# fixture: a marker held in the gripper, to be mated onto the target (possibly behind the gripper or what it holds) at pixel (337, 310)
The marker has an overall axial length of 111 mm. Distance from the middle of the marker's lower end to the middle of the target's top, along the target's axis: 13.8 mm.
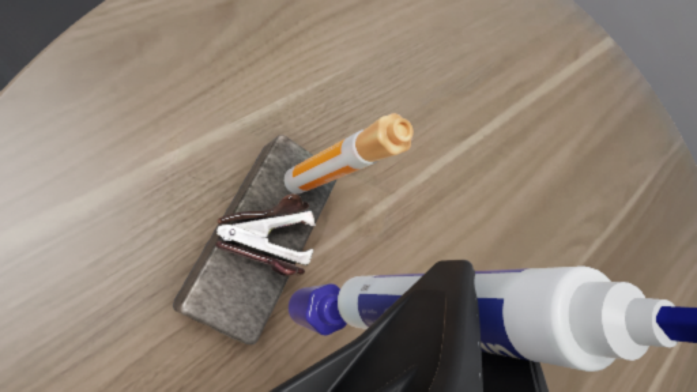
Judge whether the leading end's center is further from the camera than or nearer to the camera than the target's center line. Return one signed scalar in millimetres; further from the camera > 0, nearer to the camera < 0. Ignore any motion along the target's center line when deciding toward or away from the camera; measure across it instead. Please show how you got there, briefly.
Leading end at (360,301), target at (337,310)
Gap along the axis ≈ 13.8 mm
Pushed straight on, it lands at (341,300)
Its miss has a component of 3.3 px further from the camera
Scale that way ≈ 2.36 px/mm
Offset = 3.3 / 2.36 = 1.4 mm
So: +1.4

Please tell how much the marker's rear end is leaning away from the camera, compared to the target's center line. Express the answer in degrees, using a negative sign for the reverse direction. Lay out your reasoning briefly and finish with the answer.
Leading end at (360,301)
50 mm back along its center line: (446,307)
If it were straight, that would be at (460,308)
The difference has a component of 13.6 px nearer to the camera
At about 3.01 px/mm, that's 13.6 / 3.01 = 4.5 mm
Its rear end leans asin(4.5 / 50) = 5° that way, so its leading end points further from the camera
So: -5
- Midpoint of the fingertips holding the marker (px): (480,287)
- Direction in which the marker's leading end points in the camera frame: [-0.41, 0.18, 0.89]
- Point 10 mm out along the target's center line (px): (350,311)
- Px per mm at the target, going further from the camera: 2.4
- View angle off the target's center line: 28°
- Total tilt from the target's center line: 5°
